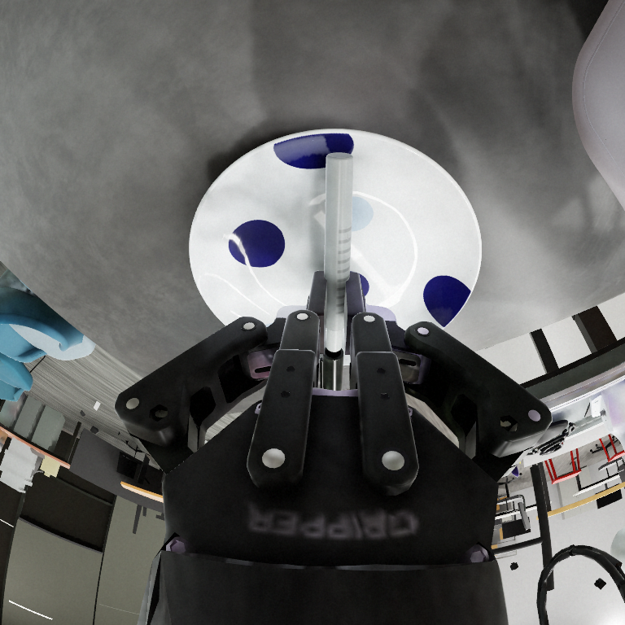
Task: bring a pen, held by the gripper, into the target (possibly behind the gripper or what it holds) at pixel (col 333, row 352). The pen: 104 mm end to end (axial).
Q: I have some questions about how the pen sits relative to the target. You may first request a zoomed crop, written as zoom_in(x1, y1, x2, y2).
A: zoom_in(280, 270, 380, 370)
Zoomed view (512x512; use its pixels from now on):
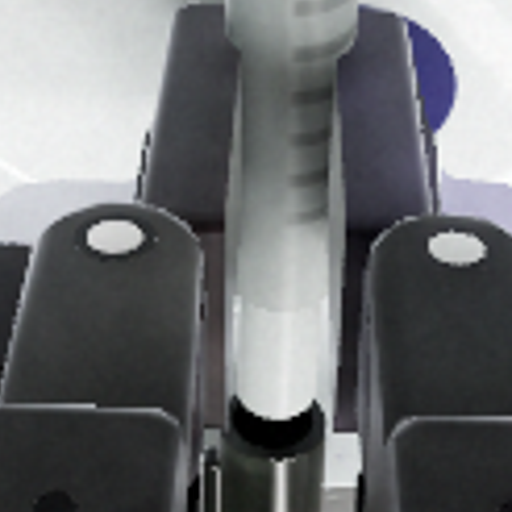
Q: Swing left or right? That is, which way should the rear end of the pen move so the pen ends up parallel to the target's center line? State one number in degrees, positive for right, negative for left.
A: 0
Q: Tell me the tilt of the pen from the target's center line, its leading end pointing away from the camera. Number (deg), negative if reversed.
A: 5
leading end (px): (276, 388)
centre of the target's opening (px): (272, 420)
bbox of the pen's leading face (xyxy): [237, 359, 315, 418]
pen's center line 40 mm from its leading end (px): (288, 103)
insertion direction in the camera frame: [0.02, 0.79, 0.61]
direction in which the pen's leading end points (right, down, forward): [0.02, 0.73, 0.68]
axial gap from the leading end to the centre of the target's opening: 5.0 mm
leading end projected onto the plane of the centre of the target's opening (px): (274, 421)
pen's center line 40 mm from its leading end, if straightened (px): (287, 79)
